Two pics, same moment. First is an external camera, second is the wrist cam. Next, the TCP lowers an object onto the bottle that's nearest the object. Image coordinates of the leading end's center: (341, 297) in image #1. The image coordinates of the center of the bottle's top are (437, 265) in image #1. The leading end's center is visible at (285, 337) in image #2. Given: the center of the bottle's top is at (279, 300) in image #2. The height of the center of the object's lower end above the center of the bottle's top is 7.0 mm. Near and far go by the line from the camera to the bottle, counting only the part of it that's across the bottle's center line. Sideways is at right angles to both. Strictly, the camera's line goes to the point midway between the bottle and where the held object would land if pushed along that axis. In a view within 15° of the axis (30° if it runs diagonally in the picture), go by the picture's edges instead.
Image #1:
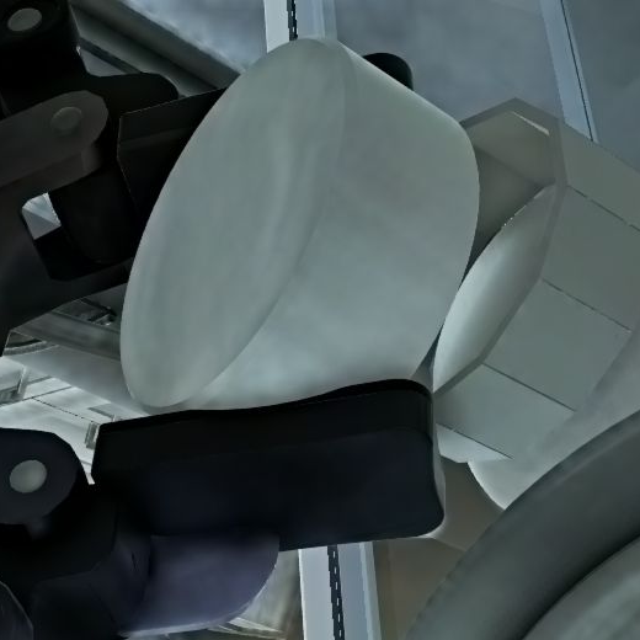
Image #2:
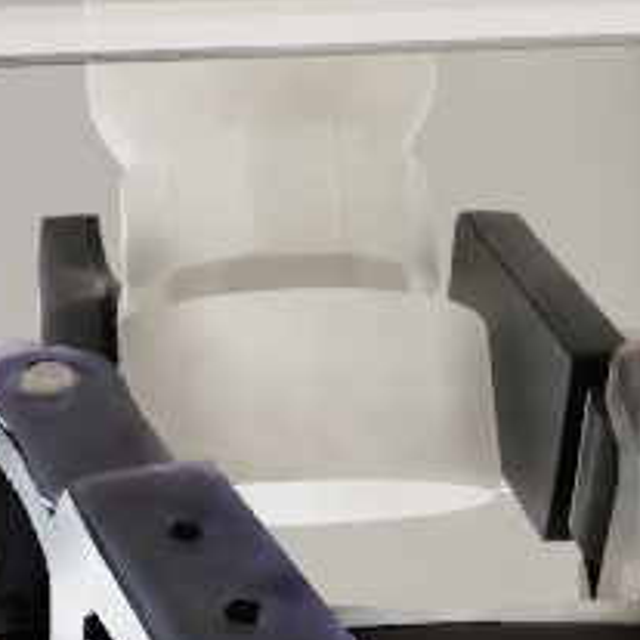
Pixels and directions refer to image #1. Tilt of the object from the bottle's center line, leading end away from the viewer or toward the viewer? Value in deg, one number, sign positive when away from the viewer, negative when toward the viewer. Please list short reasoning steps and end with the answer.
If it were straight, the object would be seen about 61° from end-on
It's seen about 60° from end-on
Its back end leans 61 - 60 = 1° toward the viewer, so its leading end points away from the viewer
Answer: 1
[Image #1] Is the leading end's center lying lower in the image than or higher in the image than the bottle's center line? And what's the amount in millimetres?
8.1 mm lower
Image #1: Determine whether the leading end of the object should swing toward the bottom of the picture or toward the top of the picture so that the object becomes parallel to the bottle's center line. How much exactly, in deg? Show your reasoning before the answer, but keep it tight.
Leading end at (341, 297)
10 mm back along its center line: (277, 262)
If it were straight, that would be at (275, 263)
The difference has a component of 2.3 px toward the top of the picture
At about 9.26 px/mm, that's 2.3 / 9.26 = 0.2 mm
Its back end leans asin(0.2 / 10) = 1° that way, so its leading end points toward the bottom of the picture
Answer: 1° up
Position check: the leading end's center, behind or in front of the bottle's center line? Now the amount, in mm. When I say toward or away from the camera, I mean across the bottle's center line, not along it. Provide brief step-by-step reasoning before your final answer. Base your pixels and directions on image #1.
Image #1: leading end at (341, 297), bottle at (437, 265)
Image #2: leading end at (285, 337), bottle at (279, 300)
Let g be the gap along the axis, d the offset away from image #1's camera, and s the offset downward in image #1
s ≈ 8.1 mm
In image #1 it looks 8.1 mm out along the axis: 0.85 g + 0.53 d - 0.02 s = 8.1
In image #2 it looks 0.4 mm across the axis (right is positive): 0.9 d - 0.44 s = 0.4
Solving: g = 7.0 mm, d = 4.4 mm
Answer: 4.4 mm behind
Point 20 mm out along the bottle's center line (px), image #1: (304, 190)
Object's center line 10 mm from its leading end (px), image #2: (291, 426)
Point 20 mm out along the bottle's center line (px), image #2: (292, 467)
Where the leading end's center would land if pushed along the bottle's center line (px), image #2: (280, 278)
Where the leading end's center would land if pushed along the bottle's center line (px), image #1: (385, 320)
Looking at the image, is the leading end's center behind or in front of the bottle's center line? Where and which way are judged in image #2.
In front
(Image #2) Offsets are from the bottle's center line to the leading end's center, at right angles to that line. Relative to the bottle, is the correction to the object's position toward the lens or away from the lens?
Away from the lens
